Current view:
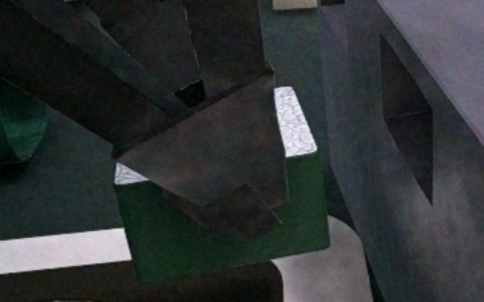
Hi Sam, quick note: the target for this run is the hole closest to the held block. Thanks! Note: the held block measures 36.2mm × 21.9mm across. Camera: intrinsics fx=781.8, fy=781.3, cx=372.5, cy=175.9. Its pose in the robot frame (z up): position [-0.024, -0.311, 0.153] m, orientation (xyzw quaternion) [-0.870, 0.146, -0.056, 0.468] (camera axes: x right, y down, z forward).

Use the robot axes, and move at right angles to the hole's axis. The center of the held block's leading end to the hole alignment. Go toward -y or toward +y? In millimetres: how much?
+y, 1.3 mm

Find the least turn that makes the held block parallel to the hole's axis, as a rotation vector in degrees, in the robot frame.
[0, 0, 1]
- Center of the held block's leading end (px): (311, 161)

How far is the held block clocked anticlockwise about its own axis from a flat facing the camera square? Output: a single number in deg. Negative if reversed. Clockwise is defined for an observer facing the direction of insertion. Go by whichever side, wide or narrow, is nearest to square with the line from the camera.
-26
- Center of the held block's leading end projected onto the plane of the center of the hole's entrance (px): (407, 145)

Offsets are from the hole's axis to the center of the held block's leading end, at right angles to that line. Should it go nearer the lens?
Yes

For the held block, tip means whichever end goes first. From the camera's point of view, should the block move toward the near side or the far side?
Toward the near side.
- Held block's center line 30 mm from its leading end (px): (163, 186)

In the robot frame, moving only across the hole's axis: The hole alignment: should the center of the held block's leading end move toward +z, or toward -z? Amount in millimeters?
+z, 6.7 mm

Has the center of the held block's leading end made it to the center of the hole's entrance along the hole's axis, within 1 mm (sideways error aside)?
No
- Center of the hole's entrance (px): (404, 114)
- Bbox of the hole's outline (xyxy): [379, 29, 432, 209]

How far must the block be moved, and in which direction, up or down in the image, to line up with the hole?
6.4 mm up

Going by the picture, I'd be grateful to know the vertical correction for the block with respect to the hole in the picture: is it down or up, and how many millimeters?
Up, 6.4 mm

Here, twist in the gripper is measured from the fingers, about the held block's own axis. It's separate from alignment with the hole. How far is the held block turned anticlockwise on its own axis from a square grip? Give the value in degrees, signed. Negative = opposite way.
5

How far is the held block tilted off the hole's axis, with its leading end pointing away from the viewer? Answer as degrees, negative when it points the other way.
-1

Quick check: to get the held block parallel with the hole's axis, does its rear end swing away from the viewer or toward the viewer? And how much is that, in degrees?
Toward, 1 deg

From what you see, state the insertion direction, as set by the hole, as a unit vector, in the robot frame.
[1.00, -0.06, 0.00]
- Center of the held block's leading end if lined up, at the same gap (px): (307, 130)

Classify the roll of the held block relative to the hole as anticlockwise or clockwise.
Anticlockwise

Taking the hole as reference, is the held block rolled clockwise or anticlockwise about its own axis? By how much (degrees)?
Anticlockwise, 6 deg
